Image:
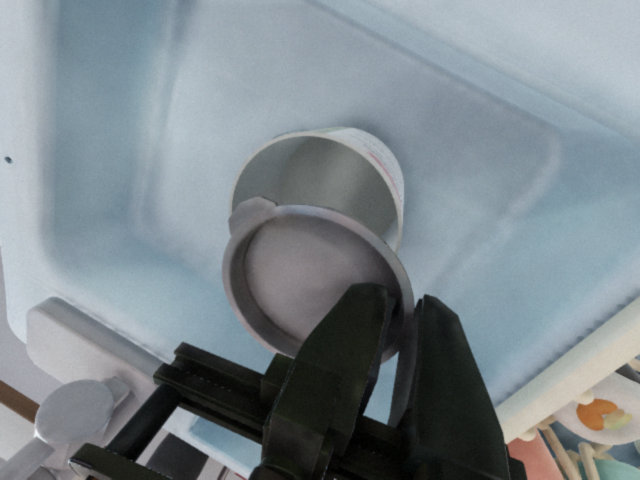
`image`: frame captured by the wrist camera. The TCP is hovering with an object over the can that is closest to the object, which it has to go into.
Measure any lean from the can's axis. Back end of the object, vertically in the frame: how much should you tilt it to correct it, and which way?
3.5°, up
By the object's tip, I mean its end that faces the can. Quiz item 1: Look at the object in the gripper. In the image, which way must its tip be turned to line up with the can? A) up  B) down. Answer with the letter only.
B
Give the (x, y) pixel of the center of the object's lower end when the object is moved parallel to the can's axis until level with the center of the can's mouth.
[322, 278]
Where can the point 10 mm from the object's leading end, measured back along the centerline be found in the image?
[310, 299]
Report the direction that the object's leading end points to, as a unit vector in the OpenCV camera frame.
[0.29, -0.42, 0.86]
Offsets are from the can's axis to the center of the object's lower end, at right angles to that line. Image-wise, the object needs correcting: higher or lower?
Higher
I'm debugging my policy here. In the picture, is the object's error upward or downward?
Downward
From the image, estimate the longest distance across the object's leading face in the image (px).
166 px
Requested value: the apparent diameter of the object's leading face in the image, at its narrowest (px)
132 px
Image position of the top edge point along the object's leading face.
[317, 204]
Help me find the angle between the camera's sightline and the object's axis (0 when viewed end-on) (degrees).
37.9°
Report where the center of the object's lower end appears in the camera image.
[319, 283]
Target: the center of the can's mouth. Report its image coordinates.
[309, 227]
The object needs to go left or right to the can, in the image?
Left
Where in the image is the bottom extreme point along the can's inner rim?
[310, 300]
